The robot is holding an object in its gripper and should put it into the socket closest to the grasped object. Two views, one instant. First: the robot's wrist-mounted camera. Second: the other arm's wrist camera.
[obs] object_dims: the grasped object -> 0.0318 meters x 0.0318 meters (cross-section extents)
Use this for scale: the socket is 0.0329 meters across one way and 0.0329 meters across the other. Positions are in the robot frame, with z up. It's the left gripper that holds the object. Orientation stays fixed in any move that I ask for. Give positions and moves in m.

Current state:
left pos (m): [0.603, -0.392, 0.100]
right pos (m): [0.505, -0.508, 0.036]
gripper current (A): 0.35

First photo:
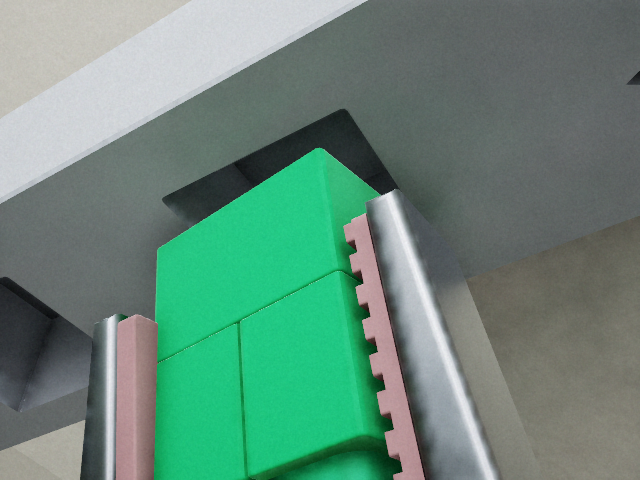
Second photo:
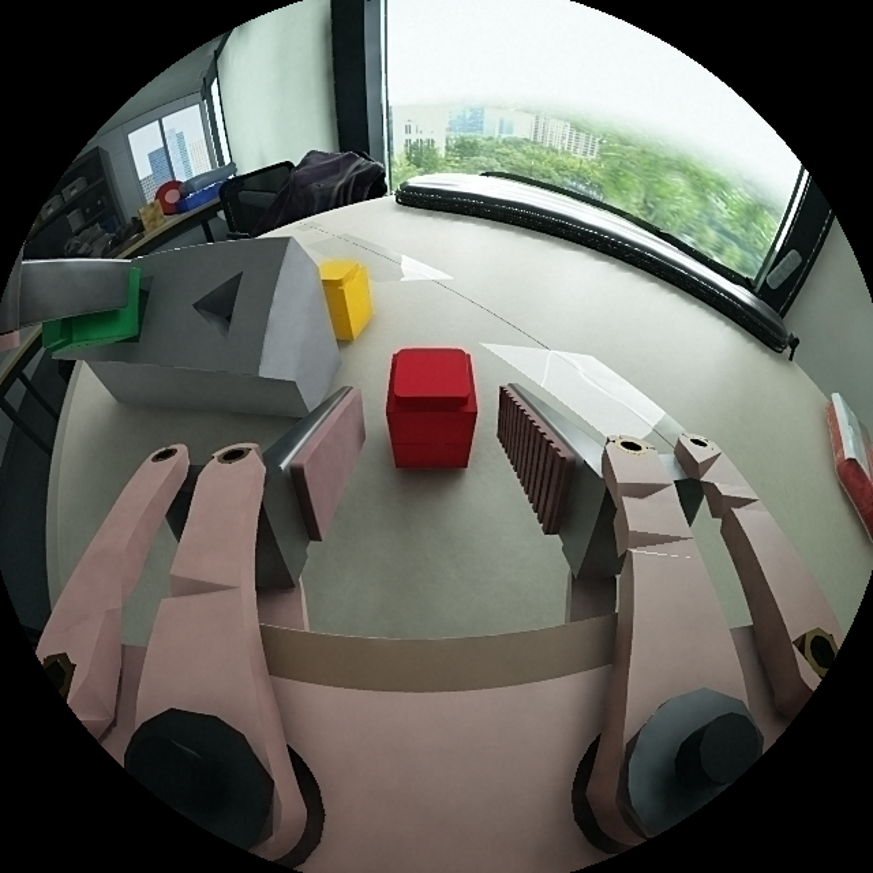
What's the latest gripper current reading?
0.35 A
